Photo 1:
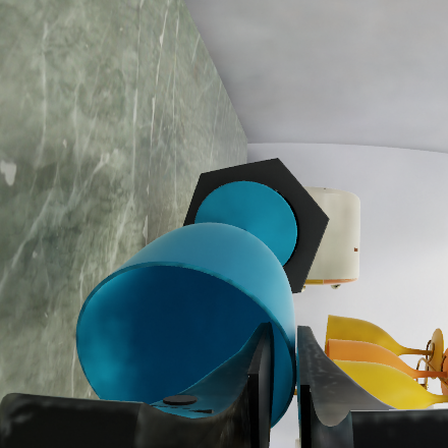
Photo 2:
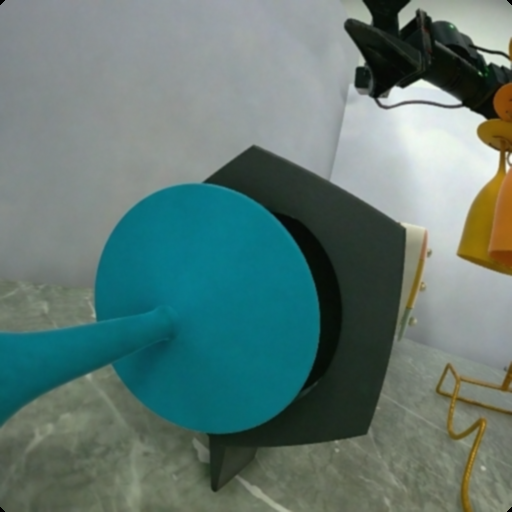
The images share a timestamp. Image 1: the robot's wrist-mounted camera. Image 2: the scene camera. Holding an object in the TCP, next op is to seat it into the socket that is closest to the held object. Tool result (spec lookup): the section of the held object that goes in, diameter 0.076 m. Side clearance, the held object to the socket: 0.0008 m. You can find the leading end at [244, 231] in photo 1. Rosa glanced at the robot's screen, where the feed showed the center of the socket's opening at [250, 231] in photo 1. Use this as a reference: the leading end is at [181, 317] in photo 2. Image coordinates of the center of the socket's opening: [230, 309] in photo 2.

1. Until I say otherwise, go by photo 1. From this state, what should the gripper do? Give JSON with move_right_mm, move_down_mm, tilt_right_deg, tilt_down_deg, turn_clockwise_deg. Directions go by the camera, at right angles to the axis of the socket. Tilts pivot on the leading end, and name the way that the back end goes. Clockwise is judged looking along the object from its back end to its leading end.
{"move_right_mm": 1.1, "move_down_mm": 0.7, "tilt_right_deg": 0, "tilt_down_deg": -16, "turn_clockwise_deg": 0}
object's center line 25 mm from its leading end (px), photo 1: [239, 242]
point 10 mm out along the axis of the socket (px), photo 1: [248, 232]
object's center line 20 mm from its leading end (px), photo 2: [134, 333]
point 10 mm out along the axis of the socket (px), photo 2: [212, 312]
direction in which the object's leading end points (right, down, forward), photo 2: [0.27, 0.03, 0.96]
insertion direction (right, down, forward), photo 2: [0.50, 0.11, 0.86]
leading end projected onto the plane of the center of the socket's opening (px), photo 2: [228, 311]
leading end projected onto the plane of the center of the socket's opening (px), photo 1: [249, 231]
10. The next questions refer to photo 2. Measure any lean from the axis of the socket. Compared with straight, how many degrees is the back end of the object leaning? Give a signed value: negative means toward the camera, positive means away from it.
-14°
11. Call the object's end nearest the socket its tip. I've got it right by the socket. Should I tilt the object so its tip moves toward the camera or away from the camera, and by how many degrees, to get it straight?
Tip toward the camera, 14°
